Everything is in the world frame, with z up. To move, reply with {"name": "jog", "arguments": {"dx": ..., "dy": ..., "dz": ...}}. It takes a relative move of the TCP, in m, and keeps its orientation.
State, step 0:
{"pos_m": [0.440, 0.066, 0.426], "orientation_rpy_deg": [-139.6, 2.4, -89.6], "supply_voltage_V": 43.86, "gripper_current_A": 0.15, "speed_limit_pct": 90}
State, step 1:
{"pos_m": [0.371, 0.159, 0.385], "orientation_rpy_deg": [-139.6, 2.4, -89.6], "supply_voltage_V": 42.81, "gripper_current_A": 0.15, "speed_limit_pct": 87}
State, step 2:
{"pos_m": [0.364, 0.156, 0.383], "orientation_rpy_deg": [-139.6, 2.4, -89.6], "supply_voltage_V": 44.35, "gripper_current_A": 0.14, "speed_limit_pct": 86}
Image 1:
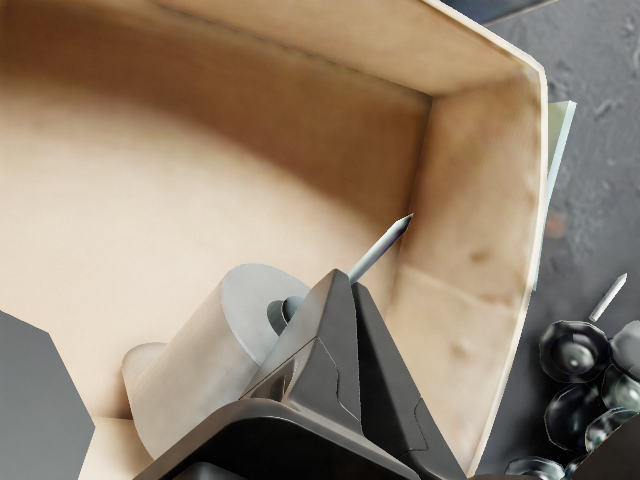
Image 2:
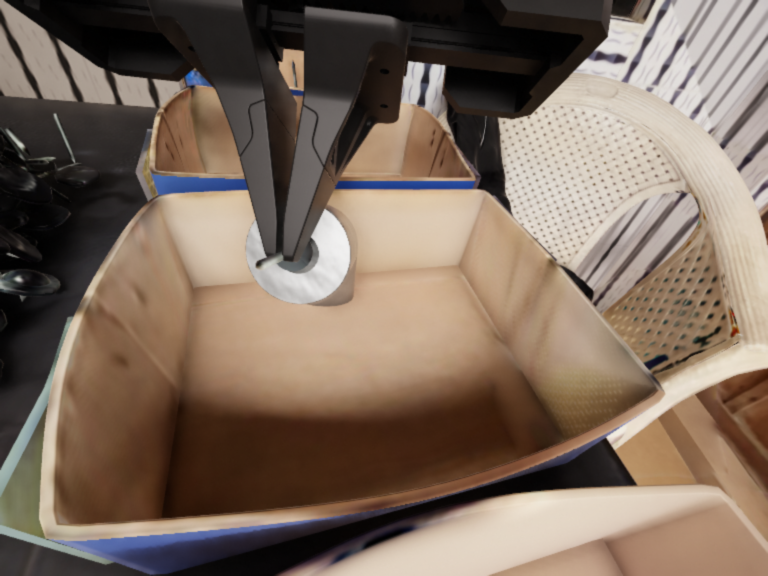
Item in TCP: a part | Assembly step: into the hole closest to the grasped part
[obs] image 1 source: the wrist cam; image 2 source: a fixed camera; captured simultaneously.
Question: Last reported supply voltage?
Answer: 44.35 V
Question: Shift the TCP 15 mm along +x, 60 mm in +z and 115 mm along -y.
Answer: {"name": "jog", "arguments": {"dx": 0.015, "dy": -0.115, "dz": 0.060}}
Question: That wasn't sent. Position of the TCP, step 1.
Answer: [0.371, 0.159, 0.385]
